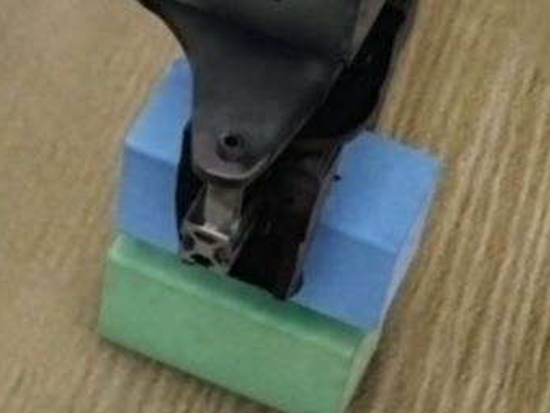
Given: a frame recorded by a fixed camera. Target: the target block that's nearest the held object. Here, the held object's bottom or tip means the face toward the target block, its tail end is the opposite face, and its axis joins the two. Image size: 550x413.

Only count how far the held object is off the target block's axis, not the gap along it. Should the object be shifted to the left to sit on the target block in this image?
Yes

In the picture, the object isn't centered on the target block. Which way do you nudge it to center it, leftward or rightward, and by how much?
Leftward, 2.2 mm

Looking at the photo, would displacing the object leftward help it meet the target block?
Yes

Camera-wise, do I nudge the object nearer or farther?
farther

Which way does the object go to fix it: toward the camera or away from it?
Away from the camera, 3.4 mm.
